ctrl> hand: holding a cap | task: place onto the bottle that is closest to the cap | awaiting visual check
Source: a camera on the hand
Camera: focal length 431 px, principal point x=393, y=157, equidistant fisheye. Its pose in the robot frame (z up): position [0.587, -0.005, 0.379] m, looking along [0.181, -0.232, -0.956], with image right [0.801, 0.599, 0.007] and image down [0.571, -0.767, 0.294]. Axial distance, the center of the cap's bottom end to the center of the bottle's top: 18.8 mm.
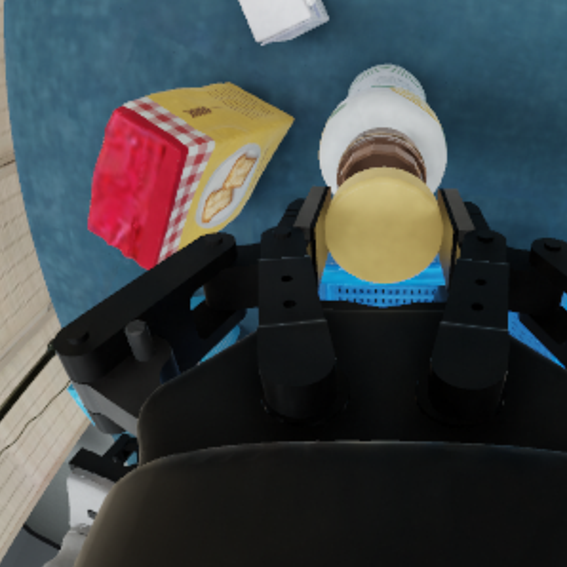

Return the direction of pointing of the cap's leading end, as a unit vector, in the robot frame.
[0.00, 0.00, -1.00]
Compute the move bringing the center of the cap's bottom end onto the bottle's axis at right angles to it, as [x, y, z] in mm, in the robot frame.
[-3.2, 1.6, 0.0]
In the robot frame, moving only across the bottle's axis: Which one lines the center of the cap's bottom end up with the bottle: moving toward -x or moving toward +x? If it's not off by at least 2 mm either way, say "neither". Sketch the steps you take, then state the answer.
Move to the right ≈ -1.7 mm, along [0.83, 0.56, 0.00]
Move further from the camera ≈ -3.1 mm, along [0.56, -0.83, 0.00]
x: -1.7 × 0.83 + -3.1 × 0.56 = -3.1 mm
Answer: -x
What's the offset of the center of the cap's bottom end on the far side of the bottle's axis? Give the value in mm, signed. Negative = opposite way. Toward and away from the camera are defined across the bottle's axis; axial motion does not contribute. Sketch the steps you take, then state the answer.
Leading end at x=384, y=218, bottle at x=380, y=191
Gap along the axis ≈ 18.8 mm
Pushed straight on, it lands at x=384, y=198
Its miss has a component of 7.1 px further from the camera
Scale that way ≈ 2.3 px/mm
Offset = 7.1 / 2.3 = 3.1 mm
Answer: +3.1
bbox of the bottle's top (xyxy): [338, 150, 423, 229]
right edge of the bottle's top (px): x=423, y=193
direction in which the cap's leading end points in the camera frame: [0.00, -0.30, 0.96]
